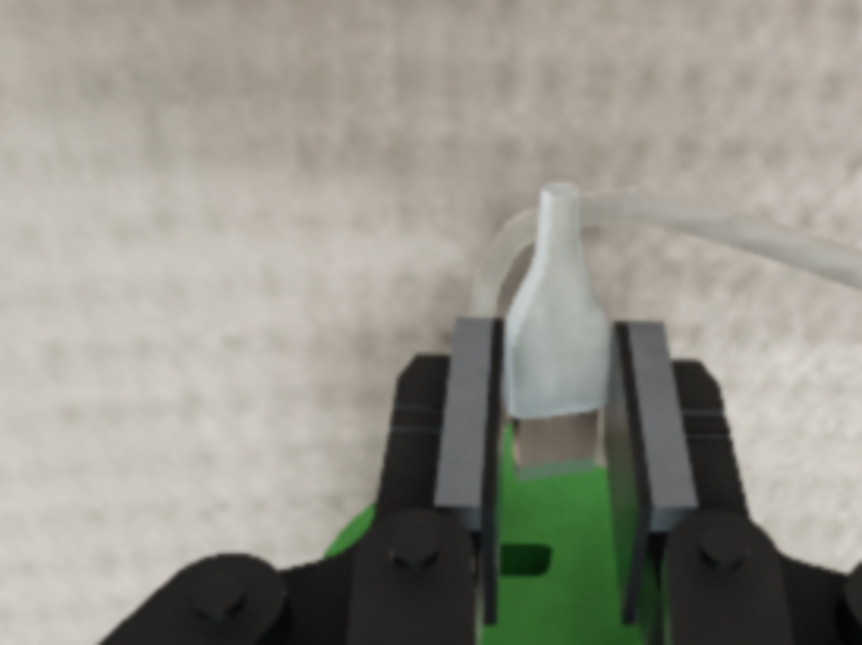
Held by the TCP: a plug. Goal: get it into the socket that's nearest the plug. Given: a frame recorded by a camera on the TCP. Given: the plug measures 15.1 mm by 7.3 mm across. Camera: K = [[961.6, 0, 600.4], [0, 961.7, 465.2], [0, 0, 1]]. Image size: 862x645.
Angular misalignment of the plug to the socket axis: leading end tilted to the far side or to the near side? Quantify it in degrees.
Far side, 1 degree
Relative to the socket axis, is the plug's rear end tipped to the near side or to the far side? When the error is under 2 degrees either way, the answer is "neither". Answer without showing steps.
neither
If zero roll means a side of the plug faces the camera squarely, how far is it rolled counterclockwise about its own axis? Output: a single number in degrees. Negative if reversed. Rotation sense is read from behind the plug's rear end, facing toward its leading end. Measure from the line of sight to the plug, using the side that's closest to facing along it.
+17
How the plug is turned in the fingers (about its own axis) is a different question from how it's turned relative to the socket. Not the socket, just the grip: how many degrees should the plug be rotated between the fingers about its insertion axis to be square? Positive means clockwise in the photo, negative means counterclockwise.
14°
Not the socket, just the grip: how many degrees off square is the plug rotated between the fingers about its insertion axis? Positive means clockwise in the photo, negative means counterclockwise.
-14°
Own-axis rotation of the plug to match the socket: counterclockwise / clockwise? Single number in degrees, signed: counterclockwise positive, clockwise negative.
-24
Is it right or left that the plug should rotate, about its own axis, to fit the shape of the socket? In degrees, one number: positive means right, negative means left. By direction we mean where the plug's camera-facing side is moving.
-24
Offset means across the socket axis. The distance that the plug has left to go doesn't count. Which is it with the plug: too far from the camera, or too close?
Too far from the camera, 1 mm.
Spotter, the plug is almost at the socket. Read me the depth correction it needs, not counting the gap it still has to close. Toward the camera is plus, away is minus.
+1 mm
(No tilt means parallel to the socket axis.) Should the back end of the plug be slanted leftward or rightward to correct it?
It should be slanted leftward.
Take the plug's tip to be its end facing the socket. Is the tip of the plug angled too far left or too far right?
Too far left
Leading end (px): x=553, y=471
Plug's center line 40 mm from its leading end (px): x=559, y=218
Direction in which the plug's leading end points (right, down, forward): [-0.05, 0.82, 0.57]
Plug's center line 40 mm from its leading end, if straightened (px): x=527, y=218
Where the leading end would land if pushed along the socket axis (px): x=561, y=546
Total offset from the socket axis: 10 mm
